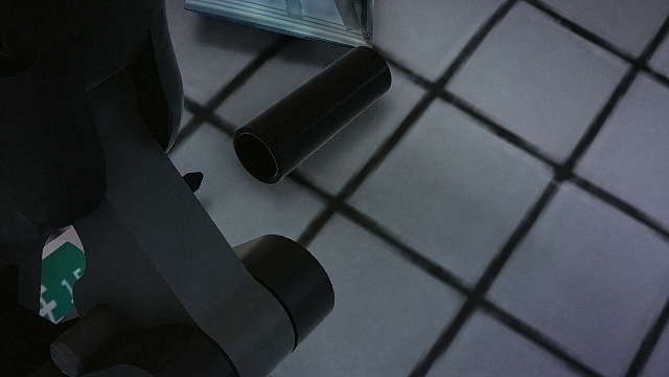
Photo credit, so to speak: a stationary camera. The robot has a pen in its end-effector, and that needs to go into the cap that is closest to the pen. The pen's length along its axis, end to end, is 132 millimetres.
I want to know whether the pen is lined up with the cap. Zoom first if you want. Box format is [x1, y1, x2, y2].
[160, 80, 300, 220]
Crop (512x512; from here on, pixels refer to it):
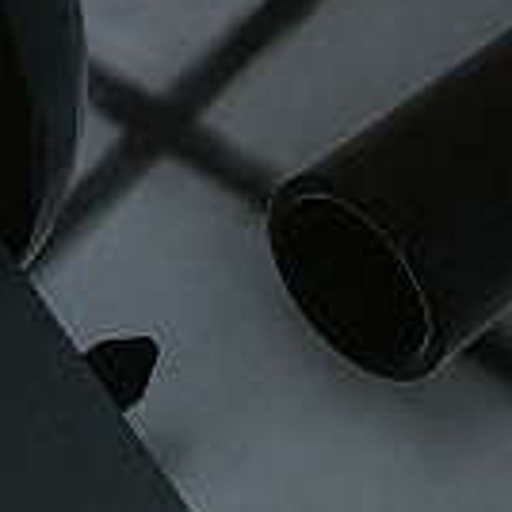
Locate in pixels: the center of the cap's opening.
x=351, y=282
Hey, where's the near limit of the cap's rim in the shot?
x=392, y=252
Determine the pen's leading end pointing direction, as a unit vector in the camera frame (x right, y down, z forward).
[0.56, -0.50, 0.66]
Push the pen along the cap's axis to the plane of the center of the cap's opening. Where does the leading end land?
x=298, y=236
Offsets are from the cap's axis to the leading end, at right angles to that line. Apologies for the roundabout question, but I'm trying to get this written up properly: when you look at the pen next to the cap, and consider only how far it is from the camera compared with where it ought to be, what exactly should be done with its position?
Move it closer to the camera
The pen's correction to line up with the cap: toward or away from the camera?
Toward
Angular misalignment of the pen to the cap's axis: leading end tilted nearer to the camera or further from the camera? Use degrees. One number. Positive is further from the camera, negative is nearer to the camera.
8
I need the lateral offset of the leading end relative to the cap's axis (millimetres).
5 mm
